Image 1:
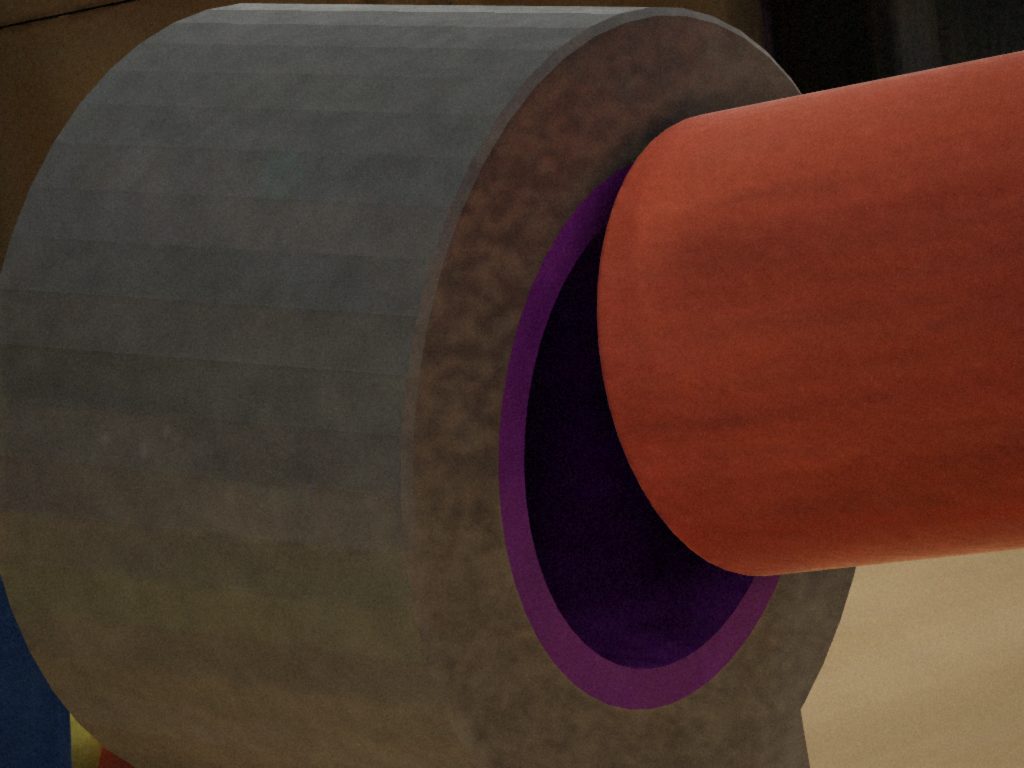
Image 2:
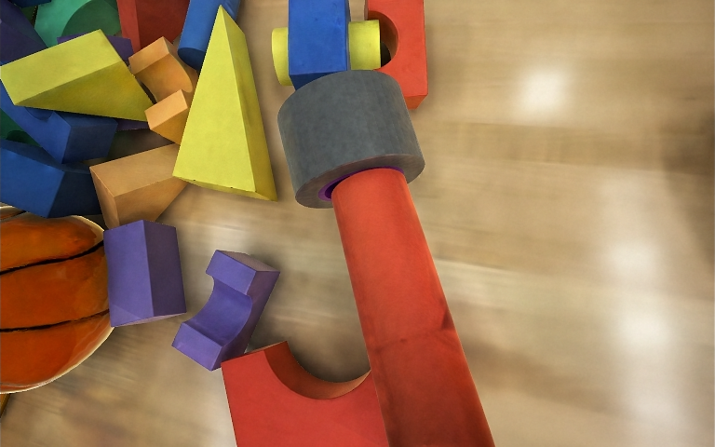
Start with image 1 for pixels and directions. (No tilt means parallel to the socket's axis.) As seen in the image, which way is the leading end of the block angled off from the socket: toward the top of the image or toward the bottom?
bottom
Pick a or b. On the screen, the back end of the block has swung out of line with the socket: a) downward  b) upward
b
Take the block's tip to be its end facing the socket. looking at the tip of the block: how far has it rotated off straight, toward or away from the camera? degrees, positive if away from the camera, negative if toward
+3°
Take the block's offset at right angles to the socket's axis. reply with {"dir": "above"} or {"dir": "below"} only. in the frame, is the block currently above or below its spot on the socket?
{"dir": "above"}
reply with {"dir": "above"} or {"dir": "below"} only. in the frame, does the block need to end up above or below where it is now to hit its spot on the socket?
{"dir": "below"}
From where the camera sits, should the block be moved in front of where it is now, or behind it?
in front
